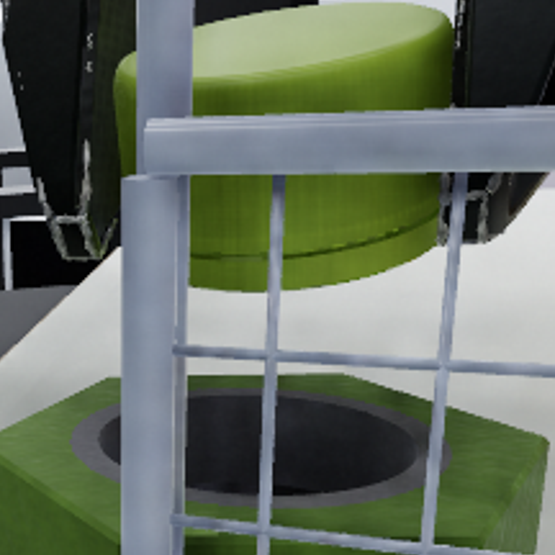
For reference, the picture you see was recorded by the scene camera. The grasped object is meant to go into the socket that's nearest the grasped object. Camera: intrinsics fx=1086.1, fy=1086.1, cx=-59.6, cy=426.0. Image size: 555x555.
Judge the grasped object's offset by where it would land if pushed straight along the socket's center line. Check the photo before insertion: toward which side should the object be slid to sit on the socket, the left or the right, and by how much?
The left, 2.3 mm

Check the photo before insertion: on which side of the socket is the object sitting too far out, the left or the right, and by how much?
The right, 2.3 mm

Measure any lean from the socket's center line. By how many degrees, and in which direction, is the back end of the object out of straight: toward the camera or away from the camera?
12°, toward the camera

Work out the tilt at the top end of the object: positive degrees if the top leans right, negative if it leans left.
-5°
